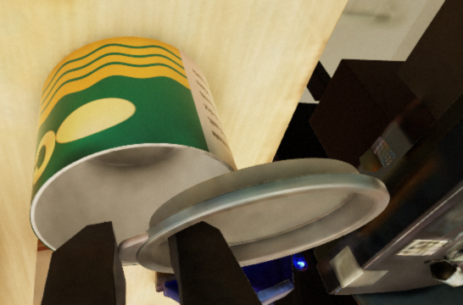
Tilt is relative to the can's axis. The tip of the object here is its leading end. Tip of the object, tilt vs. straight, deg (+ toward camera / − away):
13°
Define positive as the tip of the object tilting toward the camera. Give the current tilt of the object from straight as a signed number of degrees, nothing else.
13
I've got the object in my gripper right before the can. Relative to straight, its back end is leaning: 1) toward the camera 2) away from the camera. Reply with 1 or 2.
2
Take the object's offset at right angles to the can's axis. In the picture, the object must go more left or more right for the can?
More left
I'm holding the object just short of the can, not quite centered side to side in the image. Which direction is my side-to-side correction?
Leftward.
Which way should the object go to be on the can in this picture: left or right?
left
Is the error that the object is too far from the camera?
No
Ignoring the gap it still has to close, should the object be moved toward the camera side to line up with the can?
No
